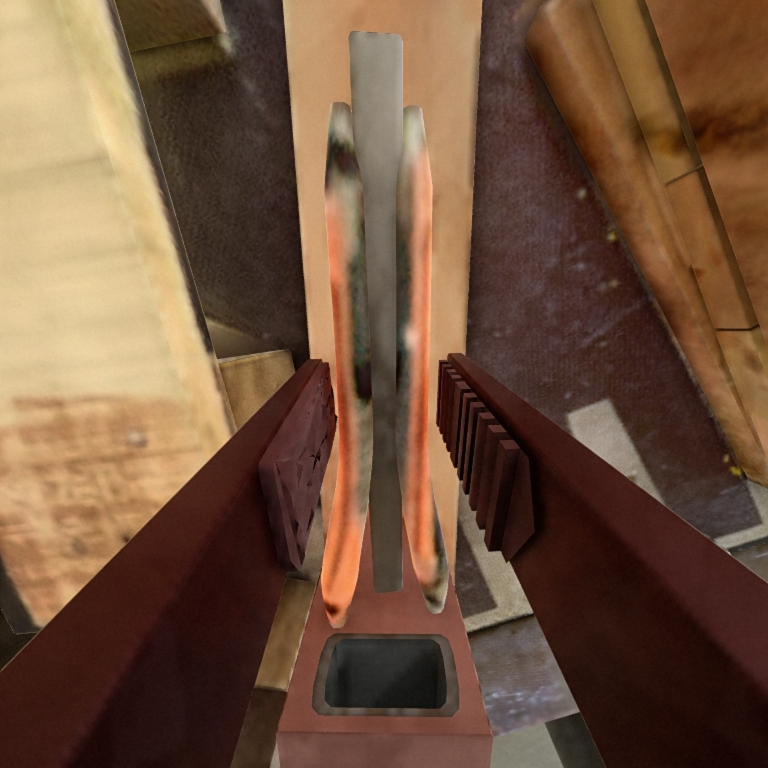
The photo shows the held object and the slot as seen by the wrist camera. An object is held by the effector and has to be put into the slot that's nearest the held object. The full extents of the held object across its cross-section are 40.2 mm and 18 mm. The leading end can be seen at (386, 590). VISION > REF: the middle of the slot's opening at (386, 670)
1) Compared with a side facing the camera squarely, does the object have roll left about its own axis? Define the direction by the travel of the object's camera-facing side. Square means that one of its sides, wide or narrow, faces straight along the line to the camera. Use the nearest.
no
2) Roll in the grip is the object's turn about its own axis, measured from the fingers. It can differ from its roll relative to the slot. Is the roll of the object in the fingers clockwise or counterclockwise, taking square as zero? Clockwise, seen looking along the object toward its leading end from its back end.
counterclockwise
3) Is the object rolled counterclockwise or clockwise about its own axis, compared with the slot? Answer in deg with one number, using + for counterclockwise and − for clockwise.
7.1
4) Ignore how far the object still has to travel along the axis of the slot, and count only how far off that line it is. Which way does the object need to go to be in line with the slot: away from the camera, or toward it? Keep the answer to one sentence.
It needs to go toward the camera.
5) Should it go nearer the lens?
Yes
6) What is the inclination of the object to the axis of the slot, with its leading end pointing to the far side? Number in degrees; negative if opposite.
4.9
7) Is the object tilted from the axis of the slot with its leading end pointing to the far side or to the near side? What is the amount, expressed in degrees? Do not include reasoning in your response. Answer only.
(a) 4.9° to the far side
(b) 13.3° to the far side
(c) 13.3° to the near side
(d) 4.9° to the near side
a
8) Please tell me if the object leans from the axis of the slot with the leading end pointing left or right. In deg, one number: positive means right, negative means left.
0.4
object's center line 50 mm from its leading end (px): (383, 463)
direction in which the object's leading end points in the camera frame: [0.02, 0.96, 0.29]
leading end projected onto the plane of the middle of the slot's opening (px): (386, 656)
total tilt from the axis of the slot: 4.9°
